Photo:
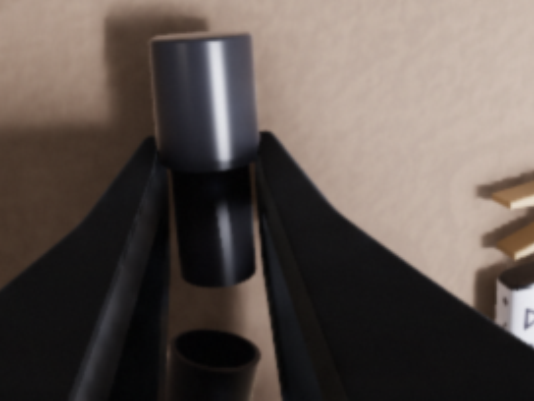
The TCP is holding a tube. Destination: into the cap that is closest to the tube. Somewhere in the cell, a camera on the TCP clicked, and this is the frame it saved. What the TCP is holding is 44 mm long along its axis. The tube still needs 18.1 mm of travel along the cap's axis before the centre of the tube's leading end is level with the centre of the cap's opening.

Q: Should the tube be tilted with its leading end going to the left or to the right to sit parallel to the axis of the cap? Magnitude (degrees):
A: 12.1° left

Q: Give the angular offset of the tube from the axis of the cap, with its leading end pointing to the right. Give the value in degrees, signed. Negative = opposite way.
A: 12.1

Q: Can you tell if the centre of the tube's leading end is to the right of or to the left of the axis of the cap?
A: left

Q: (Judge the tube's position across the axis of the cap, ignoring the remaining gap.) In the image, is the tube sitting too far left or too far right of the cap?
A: Left

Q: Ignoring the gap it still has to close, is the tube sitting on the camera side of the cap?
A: Yes

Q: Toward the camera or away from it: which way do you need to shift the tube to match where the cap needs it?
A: Away

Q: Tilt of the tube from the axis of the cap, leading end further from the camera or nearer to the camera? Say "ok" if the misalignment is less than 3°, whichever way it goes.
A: further

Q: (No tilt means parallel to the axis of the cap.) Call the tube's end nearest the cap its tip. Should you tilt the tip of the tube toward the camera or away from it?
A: toward

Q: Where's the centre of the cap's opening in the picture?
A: [215, 348]

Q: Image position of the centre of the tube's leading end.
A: [218, 271]

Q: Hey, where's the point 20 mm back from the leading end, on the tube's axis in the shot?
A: [210, 169]

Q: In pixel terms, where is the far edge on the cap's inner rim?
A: [218, 330]

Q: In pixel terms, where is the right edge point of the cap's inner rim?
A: [255, 353]

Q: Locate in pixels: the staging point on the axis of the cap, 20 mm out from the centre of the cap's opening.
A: [231, 258]

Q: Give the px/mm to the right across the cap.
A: 5.3

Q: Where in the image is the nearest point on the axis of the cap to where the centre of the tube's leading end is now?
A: [229, 267]

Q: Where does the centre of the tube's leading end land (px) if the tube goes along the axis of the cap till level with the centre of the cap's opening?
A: [203, 353]

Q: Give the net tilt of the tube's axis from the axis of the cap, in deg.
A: 13.1
